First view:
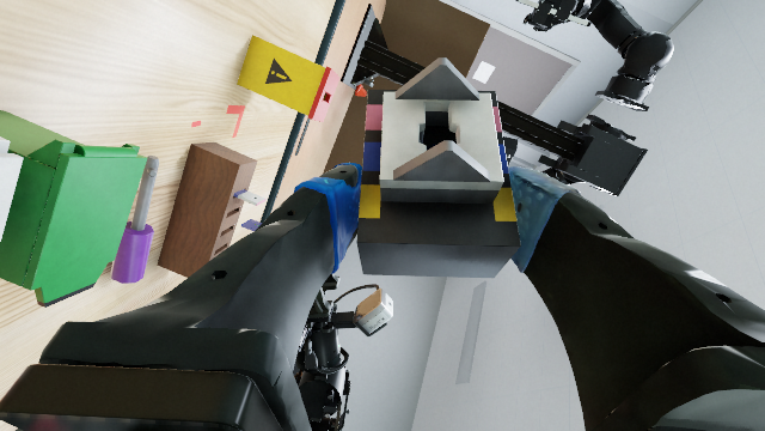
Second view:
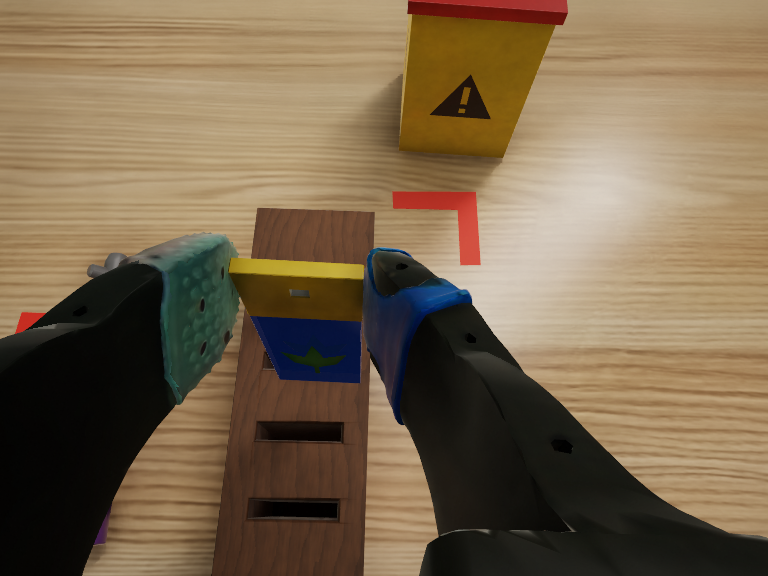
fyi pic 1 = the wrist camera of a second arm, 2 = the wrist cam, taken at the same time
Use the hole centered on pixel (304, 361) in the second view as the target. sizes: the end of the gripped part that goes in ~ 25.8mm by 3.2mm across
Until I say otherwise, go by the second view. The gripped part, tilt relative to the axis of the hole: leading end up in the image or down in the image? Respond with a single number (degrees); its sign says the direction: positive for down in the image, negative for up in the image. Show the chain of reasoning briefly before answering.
Leading end at [320, 376]
50 mm back along its center line: [307, 318]
If it were straight, that would be at [304, 328]
The difference has a component of 10.4 px up in the image
At about 4.05 px/mm, that's 10.4 / 4.05 = 2.6 mm
Its rear end leans asin(2.6 / 50) = 3° that way, so its leading end points down in the image
Answer: 3
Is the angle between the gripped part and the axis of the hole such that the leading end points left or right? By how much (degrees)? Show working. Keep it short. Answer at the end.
Leading end at [320, 376]
50 mm back along its center line: [307, 318]
If it were straight, that would be at [304, 328]
The difference has a component of 2.0 px right
At about 4.28 px/mm, that's 2.0 / 4.28 = 0.5 mm
Its rear end leans asin(0.5 / 50) = 1° that way, so its leading end points left
Answer: 1° left
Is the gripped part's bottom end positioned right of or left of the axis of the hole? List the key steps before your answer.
Leading end at [320, 376], hole at [304, 361]
Gap along the axis ≈ 14.6 mm
Pushed straight in, it lands at [323, 386]
Its miss has a component of 20.4 px right
Scale that way ≈ 2.9 px/mm
Offset = 20.4 / 2.9 = 7.0 mm
Answer: right
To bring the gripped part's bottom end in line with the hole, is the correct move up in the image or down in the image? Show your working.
Leading end at [320, 376], hole at [304, 361]
Gap along the axis ≈ 14.6 mm
Pushed straight in, it lands at [323, 386]
Its miss has a component of 24.9 px down in the image
Scale that way ≈ 2.85 px/mm
Offset = 24.9 / 2.85 = 8.7 mm
Answer: up
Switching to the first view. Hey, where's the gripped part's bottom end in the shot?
[245, 222]
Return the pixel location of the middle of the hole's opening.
[233, 212]
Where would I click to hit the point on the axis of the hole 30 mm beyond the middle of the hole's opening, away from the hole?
[258, 222]
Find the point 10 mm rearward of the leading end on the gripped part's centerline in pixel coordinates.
[254, 225]
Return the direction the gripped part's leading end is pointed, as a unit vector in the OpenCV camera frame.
[-0.94, -0.35, -0.04]
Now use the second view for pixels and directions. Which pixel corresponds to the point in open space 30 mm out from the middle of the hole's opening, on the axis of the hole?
[294, 336]
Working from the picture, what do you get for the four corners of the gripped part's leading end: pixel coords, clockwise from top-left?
[280, 370], [361, 374], [360, 383], [279, 379]
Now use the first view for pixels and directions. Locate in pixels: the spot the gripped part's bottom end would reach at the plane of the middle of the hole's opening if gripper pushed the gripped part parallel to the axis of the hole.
[234, 217]
